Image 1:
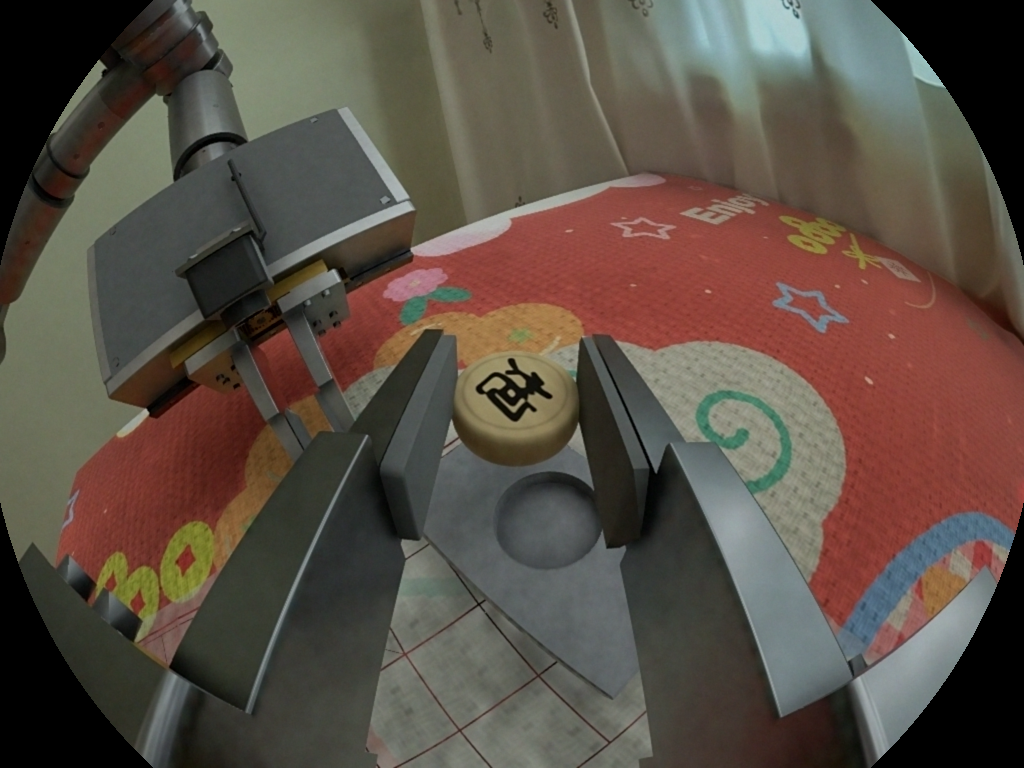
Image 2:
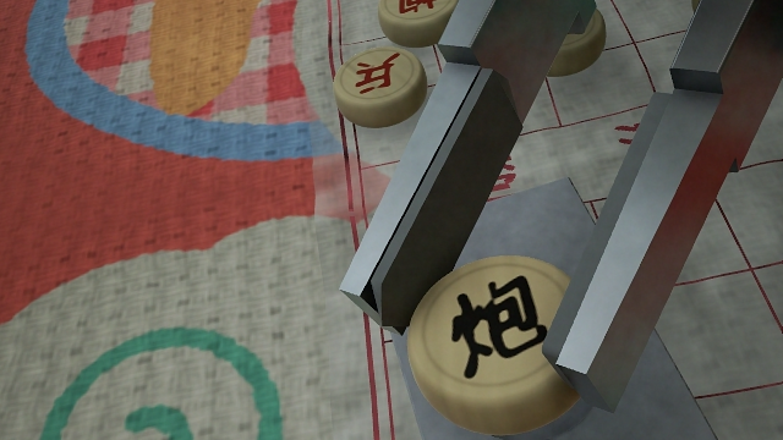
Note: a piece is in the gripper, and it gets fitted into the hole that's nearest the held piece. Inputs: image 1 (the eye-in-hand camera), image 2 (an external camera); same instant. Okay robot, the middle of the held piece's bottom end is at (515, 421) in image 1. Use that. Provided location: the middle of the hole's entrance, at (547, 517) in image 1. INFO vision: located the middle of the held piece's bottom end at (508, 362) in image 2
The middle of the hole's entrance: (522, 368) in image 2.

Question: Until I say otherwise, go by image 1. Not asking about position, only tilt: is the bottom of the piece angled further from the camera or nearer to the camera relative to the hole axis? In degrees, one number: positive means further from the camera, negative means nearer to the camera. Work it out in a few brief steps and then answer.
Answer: If it were straight, the piece would be seen about 42° from end-on
It's seen about 40° from end-on
Its upper end leans 42 - 40 = 2° nearer to the camera, so its bottom points further from the camera
So: 2

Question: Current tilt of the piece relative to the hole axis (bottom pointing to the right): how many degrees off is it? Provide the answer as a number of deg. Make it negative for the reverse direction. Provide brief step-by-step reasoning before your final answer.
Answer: Bottom at (515, 421)
10 mm back along its center line: (515, 391)
If it were straight, that would be at (508, 391)
The difference has a component of 6.7 px to the right
At about 4.68 px/mm, that's 6.7 / 4.68 = 1.4 mm
Its upper end leans asin(1.4 / 10) = 8° that way, so its bottom points to the left
So: -8

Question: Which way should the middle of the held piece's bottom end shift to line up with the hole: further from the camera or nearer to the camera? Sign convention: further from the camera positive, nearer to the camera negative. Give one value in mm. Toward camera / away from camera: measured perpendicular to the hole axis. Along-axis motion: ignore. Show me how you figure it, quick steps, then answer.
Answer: Image 1: bottom at (515, 421), hole at (547, 517)
Image 2: bottom at (508, 362), hole at (522, 368)
Let g be the gap along the axis, d the offset away from image 1's camera, and s the offset to the right in image 1
s ≈ -3.8 mm
In image 1 it looks 22.8 mm out along the axis: 0.44 g + 0.9 d + 0.04 s = 22.8
In image 2 it looks 1.1 mm out along the axis: 0.49 g - 0.79 d + 0.37 s = 1.1
Solving: g = 25.9 mm, d = 12.9 mm
So: -12.9
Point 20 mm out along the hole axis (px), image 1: (542, 478)
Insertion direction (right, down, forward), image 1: [0.14, 0.73, 0.67]
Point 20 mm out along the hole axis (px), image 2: (515, 310)
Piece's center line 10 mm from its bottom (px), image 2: (495, 324)
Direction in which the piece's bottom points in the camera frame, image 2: [0.29, 0.68, 0.67]
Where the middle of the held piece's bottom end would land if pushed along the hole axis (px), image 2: (519, 434)
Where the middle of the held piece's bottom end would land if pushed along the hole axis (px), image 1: (527, 480)
